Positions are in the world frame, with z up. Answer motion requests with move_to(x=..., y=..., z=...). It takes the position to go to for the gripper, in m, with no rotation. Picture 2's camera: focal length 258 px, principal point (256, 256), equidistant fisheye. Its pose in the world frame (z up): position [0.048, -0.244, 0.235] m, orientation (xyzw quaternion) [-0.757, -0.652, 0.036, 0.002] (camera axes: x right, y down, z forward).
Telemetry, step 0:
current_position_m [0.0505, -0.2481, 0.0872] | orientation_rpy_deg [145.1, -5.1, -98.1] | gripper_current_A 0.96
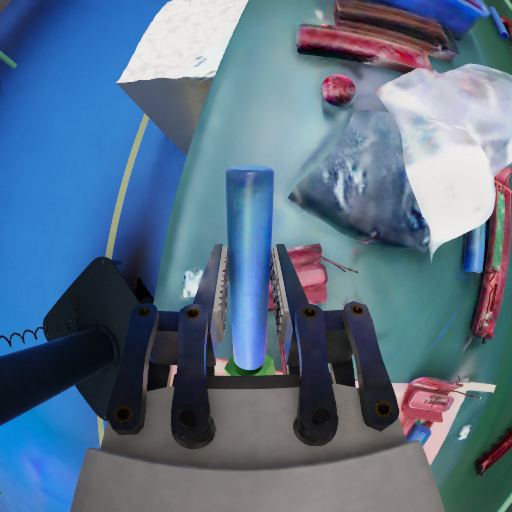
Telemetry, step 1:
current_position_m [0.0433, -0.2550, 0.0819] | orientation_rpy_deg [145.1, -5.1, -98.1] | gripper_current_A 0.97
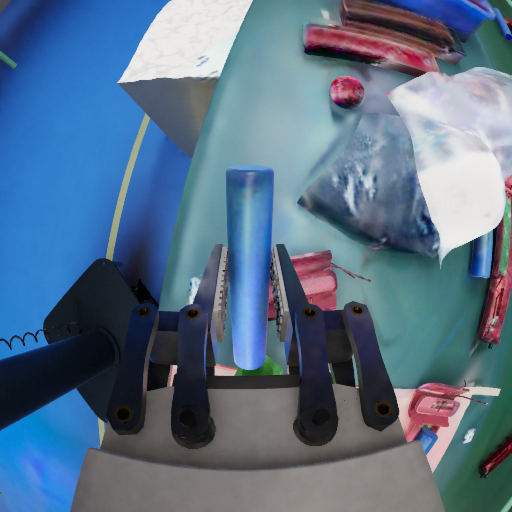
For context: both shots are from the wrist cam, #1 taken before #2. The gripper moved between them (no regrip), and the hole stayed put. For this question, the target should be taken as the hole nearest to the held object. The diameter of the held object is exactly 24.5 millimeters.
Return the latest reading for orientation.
[145.1, -5.1, -98.1]
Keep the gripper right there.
move_to(x=0.0433, y=-0.2550, z=0.0819)
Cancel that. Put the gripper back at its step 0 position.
move_to(x=0.0505, y=-0.2481, z=0.0872)
